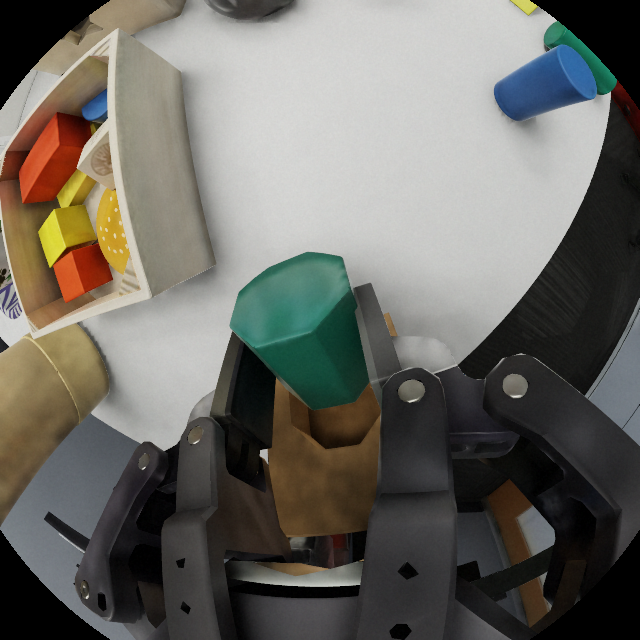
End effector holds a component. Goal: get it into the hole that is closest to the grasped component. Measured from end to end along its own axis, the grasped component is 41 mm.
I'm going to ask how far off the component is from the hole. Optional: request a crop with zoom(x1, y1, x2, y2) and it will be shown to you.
zoom(200, 220, 480, 500)
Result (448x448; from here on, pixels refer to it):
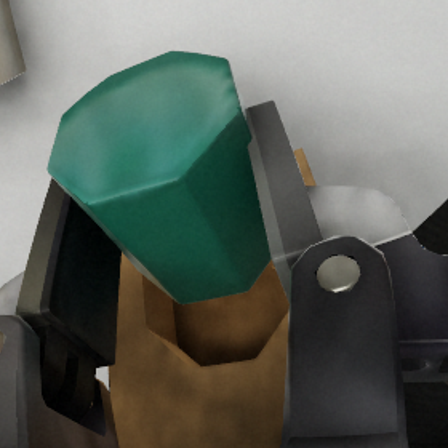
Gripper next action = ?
Swing the component's rear end 2.8 degrees to the right and 6.8 degrees toward the bottom of the picture, pivoting on its leading end. Move the component 2.5 mm to the left and 11.1 mm toward the bottom of the picture. Then slide it straight in.
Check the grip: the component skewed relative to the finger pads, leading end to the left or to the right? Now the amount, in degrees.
right, 0.7 degrees
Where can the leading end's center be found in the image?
(205, 233)
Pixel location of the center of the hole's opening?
(209, 291)
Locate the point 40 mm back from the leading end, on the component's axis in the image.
(133, 116)
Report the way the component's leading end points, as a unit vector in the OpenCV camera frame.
[0.35, 0.66, 0.66]
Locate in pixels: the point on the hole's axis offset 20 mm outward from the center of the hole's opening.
(184, 263)
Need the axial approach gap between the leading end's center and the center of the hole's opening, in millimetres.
11.9 mm
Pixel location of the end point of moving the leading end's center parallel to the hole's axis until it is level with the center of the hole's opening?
(217, 252)
